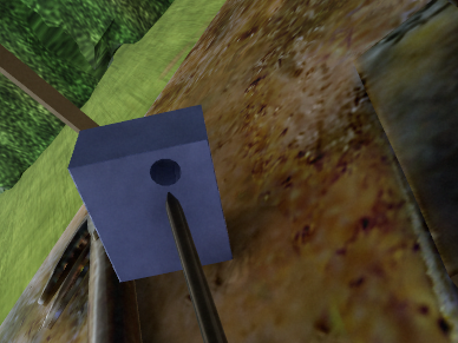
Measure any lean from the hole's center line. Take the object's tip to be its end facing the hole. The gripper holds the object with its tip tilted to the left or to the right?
The tip is tilted to the left.

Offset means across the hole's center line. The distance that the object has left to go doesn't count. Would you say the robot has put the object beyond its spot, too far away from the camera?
Yes

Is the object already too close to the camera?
No

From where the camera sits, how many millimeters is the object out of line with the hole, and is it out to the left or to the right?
1 mm, to the right

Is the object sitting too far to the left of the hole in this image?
No
